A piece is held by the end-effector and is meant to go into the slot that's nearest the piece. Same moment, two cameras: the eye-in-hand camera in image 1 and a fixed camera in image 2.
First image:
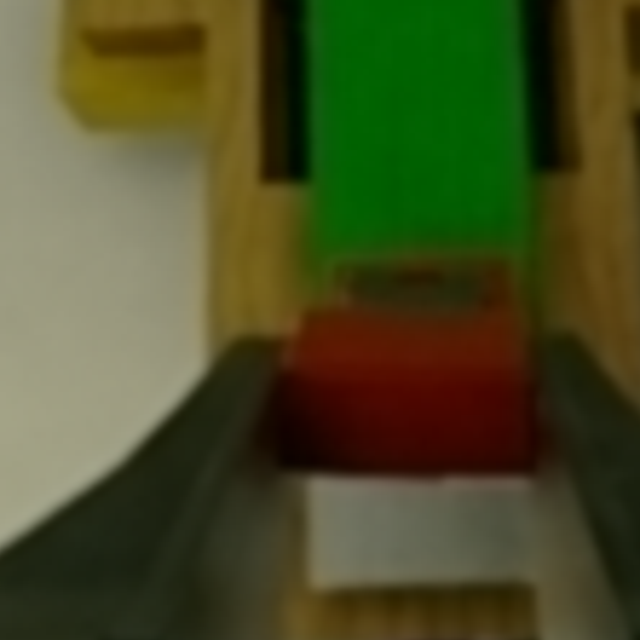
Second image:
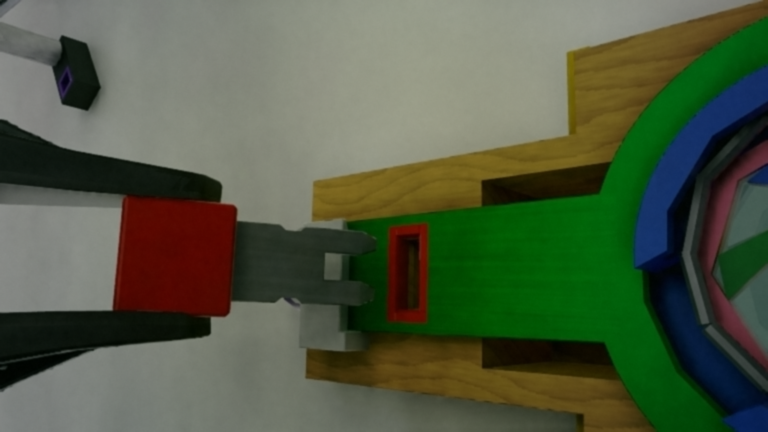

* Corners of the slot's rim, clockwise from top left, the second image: (397, 237), (418, 235), (417, 310), (396, 310)
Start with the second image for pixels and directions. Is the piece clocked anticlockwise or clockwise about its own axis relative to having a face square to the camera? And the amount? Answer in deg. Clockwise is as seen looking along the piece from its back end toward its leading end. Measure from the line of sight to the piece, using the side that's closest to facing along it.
Anticlockwise, 1°
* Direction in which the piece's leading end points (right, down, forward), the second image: [0.91, 0.09, 0.40]
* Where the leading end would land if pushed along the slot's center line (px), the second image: (408, 272)
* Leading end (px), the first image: (419, 280)
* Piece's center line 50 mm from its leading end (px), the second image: (130, 255)
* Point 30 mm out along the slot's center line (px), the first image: (415, 249)
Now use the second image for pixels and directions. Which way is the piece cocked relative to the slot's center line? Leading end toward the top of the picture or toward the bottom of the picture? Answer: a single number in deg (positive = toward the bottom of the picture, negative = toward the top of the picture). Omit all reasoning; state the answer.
-2
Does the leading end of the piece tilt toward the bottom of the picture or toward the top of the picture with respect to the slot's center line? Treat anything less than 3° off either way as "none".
none
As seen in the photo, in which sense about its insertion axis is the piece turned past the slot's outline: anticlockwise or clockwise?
clockwise
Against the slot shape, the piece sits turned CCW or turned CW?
CW
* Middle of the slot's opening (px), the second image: (407, 273)
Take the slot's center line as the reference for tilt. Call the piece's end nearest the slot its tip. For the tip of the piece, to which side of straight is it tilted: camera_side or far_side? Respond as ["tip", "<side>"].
["tip", "camera_side"]
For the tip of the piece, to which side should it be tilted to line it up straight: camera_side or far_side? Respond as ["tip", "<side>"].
["tip", "far_side"]
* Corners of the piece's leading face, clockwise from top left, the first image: (358, 265), (482, 267), (481, 295), (358, 294)
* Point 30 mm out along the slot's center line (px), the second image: (312, 263)
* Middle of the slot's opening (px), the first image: (423, 303)
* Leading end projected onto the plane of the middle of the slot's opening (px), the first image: (423, 300)
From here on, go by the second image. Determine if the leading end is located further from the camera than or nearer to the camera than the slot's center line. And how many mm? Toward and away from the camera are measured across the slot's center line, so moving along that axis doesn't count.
Nearer, 0.3 mm
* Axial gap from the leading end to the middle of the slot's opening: 12.1 mm
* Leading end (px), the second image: (374, 269)
